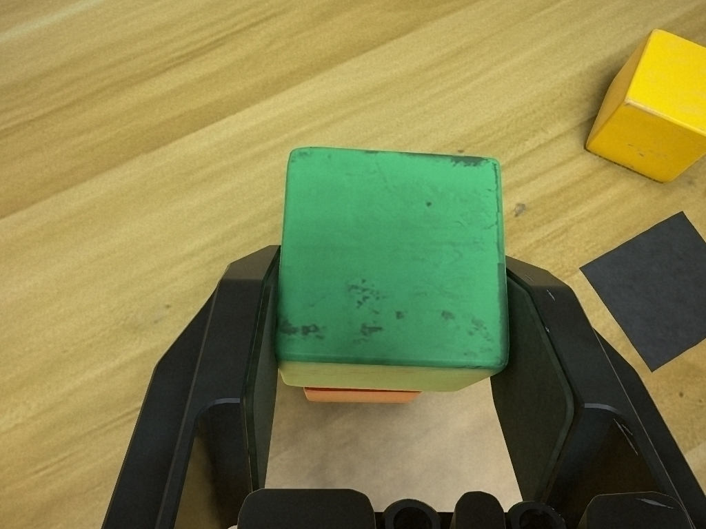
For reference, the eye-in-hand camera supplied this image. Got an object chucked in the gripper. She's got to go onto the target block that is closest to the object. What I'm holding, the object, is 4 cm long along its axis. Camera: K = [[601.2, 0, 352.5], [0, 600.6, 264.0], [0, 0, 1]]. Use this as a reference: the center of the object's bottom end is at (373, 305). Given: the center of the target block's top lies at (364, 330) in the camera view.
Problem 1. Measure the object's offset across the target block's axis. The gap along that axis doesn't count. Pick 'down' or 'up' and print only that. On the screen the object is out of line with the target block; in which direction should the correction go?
up
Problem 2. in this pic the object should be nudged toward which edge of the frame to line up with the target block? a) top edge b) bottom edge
a
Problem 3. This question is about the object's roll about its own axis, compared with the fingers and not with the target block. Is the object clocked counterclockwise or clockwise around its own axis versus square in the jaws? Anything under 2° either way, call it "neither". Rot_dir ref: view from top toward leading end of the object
neither
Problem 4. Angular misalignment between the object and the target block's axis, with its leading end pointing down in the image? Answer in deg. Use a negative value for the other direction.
0
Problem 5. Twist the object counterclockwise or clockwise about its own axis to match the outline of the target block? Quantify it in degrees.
counterclockwise, 1°
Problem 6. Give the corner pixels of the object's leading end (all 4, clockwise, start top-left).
(294, 222), (454, 231), (458, 393), (283, 386)
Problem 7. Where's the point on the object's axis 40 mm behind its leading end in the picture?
(395, 250)
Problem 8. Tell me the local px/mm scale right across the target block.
3.0
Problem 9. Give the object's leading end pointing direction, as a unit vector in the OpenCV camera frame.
[-0.06, 0.30, 0.95]
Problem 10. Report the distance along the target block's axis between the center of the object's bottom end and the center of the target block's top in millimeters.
Can't tell exactly when looking along the axis: roughly 42 to 63 mm. A side view would settle it.
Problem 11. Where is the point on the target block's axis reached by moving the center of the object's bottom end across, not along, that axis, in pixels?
(379, 281)
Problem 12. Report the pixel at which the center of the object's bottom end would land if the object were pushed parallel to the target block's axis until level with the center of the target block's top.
(359, 348)
